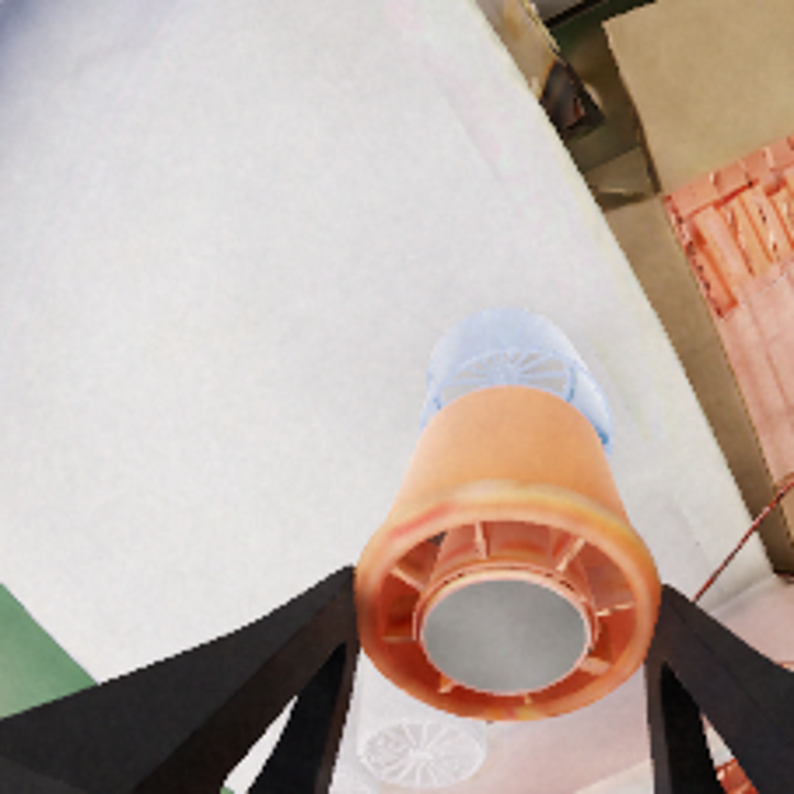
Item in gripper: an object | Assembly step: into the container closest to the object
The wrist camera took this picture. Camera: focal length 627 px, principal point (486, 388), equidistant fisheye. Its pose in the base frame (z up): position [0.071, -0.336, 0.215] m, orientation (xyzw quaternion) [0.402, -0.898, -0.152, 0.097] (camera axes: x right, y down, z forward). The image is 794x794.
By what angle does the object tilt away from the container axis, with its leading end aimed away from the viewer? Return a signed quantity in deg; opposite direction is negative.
0
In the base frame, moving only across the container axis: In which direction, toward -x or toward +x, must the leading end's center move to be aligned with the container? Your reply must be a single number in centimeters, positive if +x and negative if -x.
-0.3
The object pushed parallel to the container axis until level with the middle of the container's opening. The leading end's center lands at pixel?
(503, 441)
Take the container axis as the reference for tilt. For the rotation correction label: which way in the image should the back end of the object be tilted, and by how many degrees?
Right, 6°
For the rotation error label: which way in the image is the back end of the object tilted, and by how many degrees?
Left, 6°
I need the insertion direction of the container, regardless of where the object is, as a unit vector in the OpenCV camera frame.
[-0.05, -0.35, 0.93]
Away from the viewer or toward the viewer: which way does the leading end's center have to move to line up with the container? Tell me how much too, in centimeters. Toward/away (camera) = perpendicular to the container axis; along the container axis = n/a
Away, 0.1 cm
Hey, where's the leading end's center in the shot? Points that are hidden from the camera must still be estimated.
(509, 474)
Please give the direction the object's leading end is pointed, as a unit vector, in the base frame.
[-0.04, -0.09, -1.00]
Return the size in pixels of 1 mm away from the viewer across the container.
3.2
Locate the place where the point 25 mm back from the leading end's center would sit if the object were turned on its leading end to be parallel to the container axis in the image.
(519, 528)
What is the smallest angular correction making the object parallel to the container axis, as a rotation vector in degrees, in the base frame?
[5, -2, 0]
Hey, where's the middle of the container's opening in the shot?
(517, 441)
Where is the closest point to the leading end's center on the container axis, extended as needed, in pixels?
(525, 475)
